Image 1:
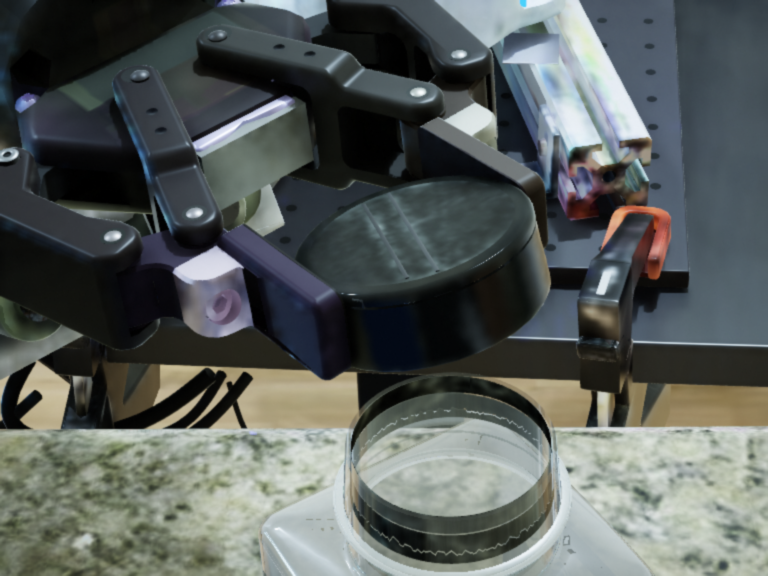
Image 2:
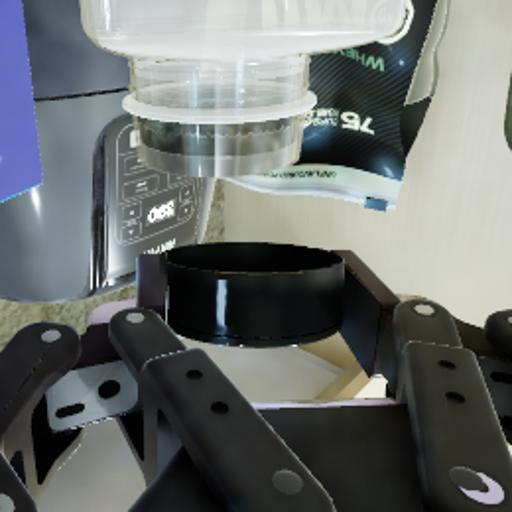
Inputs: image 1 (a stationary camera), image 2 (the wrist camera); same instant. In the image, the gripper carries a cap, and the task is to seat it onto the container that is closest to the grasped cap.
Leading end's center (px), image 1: [432, 306]
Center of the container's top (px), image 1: [450, 443]
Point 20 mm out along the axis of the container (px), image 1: [448, 378]
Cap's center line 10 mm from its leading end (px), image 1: [421, 268]
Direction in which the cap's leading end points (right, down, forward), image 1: [0.25, 0.86, 0.46]
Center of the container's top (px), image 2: [218, 153]
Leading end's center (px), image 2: [248, 255]
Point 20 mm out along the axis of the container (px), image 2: [217, 214]
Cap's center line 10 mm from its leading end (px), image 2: [248, 288]
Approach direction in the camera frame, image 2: [-0.03, -0.93, -0.37]
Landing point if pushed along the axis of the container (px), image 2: [250, 165]
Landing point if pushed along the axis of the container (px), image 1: [435, 397]
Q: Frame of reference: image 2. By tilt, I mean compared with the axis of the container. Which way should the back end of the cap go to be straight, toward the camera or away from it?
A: Away from the camera, by 16.5°.
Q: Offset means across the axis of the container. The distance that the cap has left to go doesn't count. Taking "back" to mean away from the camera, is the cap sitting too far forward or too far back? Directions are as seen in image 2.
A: too far forward
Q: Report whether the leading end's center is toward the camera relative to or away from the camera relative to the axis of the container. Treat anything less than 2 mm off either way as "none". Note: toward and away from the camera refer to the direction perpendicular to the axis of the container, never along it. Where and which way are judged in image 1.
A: Away
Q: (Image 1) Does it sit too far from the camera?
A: Yes.
